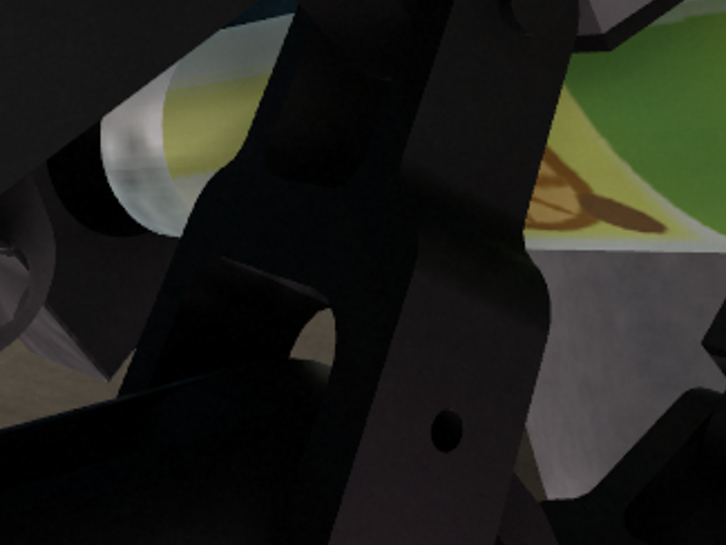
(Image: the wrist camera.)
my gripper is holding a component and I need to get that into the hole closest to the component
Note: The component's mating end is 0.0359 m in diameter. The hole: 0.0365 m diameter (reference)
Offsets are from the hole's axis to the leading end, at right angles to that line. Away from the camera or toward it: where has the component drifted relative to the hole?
Away from it
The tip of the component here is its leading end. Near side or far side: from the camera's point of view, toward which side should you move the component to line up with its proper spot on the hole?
Near side
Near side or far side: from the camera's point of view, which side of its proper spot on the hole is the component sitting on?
Far side
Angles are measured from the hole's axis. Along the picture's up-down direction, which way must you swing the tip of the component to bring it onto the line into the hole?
Upward
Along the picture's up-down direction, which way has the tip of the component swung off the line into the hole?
Downward
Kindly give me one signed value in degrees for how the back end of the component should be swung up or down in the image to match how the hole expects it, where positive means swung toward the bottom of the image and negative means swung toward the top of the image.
+3°
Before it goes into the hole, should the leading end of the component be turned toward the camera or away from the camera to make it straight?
away
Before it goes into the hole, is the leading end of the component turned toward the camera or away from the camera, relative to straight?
toward
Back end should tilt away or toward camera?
toward
